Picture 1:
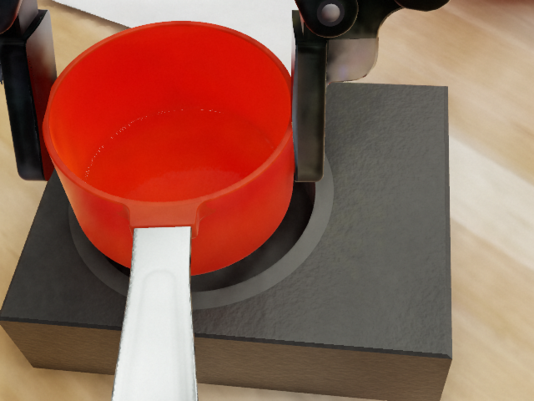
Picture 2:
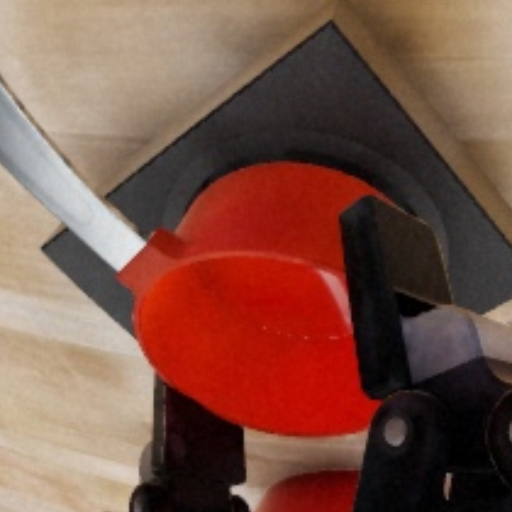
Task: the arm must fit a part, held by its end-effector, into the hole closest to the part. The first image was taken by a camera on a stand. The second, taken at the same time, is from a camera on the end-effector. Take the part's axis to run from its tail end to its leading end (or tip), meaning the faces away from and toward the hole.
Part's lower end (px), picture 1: [184, 186]
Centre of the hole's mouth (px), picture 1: [200, 191]
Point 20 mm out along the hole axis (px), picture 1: [190, 145]
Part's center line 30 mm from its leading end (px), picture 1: [171, 112]
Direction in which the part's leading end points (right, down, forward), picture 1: [0.02, 0.60, 0.80]
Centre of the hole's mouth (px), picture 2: [301, 260]
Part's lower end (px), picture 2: [301, 260]
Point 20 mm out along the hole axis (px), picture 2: [289, 313]
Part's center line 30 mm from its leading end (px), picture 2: [278, 352]
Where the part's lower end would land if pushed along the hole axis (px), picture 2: [304, 247]
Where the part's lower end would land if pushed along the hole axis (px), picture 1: [187, 198]
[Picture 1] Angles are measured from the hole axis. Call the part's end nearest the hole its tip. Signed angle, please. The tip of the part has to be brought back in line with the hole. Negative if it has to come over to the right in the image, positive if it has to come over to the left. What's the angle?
-3°
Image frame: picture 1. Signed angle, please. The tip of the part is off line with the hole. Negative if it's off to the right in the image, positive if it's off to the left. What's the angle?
3°
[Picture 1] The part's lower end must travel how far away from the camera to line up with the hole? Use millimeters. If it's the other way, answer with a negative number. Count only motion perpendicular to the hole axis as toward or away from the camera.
+1.3
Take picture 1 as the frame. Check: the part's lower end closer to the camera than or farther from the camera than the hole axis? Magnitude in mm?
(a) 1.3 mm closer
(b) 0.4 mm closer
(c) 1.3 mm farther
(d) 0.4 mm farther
a
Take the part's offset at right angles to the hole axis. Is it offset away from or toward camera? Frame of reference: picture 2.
Toward
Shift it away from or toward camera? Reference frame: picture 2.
Away
